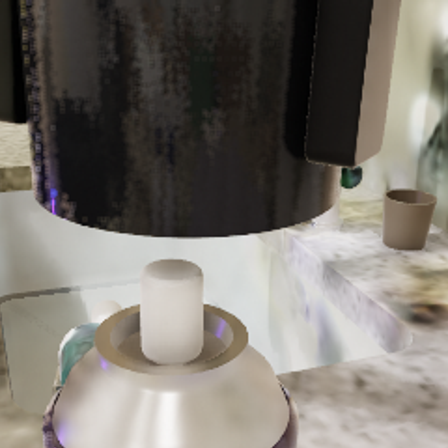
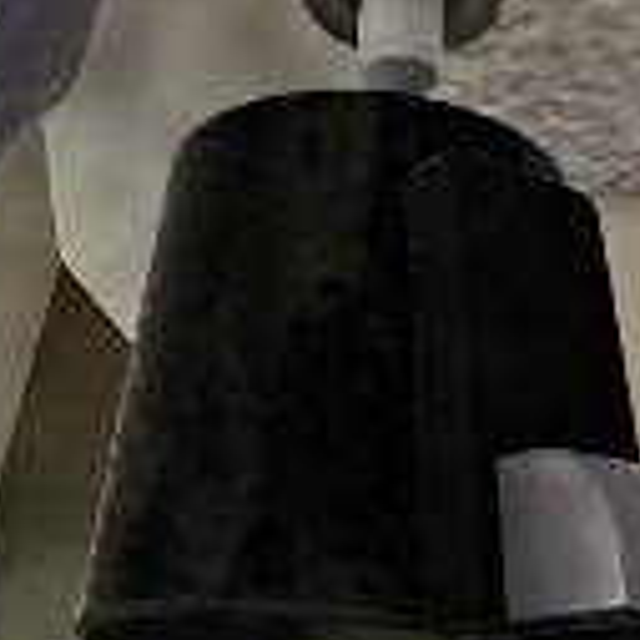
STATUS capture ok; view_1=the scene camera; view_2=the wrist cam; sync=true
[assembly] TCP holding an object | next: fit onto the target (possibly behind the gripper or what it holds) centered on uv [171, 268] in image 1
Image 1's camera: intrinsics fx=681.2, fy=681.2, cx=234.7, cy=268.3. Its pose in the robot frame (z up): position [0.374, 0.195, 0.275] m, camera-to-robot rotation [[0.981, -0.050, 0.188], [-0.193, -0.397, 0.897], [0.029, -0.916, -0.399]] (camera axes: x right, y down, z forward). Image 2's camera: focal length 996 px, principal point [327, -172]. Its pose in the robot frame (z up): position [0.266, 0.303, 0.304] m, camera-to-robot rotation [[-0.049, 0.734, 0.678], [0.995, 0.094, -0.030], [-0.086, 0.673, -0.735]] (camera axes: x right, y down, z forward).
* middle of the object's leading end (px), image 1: [188, 185]
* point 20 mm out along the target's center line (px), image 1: [170, 164]
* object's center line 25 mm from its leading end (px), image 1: [188, 33]
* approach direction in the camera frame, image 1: [-0.03, 0.92, 0.40]
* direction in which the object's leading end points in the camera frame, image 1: [-0.03, 0.92, 0.40]
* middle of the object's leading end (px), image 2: [367, 201]
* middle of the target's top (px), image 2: [398, 79]
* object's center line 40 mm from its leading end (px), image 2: [344, 577]
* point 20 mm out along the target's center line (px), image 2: [392, 215]
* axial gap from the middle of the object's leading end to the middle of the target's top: 17.1 mm
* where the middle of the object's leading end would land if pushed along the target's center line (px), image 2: [374, 87]
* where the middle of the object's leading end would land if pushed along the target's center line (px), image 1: [188, 274]
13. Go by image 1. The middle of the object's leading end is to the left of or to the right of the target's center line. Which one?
right
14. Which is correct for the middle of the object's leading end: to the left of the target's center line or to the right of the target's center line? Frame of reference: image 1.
right
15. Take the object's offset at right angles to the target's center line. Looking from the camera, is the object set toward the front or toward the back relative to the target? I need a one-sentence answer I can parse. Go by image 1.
It is set toward the front.
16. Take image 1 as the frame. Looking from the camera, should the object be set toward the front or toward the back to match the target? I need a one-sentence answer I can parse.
It should be set toward the back.
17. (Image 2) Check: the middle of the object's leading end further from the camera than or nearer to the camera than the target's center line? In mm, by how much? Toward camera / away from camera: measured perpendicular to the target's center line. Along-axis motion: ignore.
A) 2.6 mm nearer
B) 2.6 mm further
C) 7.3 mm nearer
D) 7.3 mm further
B
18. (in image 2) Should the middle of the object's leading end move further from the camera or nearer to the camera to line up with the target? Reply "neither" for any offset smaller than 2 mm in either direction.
nearer
